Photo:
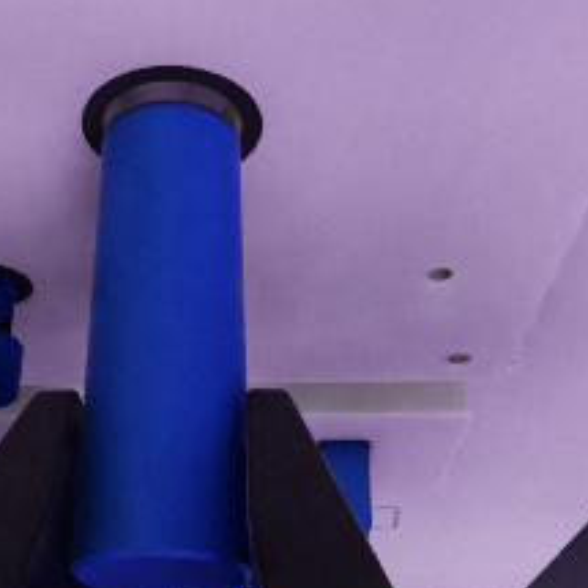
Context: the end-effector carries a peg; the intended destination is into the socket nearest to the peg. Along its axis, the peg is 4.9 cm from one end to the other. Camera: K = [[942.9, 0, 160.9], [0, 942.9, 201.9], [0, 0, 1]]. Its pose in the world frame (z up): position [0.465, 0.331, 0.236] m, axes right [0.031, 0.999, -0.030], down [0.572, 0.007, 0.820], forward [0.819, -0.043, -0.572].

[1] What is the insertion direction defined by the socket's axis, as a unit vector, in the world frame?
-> [0.00, 0.00, -1.00]
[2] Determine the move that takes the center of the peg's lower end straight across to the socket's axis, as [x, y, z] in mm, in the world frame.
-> [2.8, -0.1, 0.0]
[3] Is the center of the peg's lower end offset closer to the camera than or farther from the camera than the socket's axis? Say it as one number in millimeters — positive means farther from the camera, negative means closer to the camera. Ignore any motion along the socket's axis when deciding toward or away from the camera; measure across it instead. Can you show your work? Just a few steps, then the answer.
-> Leading end at [171, 141], socket at [172, 128]
Gap along the axis ≈ 4.3 mm
Pushed straight in, it lands at [172, 113]
Its miss has a component of 14.5 px closer to the camera
Scale that way ≈ 5.27 px/mm
Offset = 14.5 / 5.27 = 2.8 mm
Answer: -2.8
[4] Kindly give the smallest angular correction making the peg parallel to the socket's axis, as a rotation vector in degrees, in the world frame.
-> [0, 0, 0]
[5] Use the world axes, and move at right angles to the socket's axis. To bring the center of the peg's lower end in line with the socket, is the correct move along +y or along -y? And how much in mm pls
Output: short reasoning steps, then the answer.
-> Move right ≈ 0.0 mm, along [0.04, 1.00, 0.00]
Move farther from the camera ≈ 2.8 mm, along [1.00, -0.04, 0.00]
y: 0.0 × 1.0 + 2.8 × -0.04 = -0.1 mm
Answer: -y, 0.1 mm
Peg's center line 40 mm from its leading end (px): [163, 476]
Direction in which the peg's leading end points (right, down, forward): [0.02, -0.82, 0.57]
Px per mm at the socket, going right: 8.1
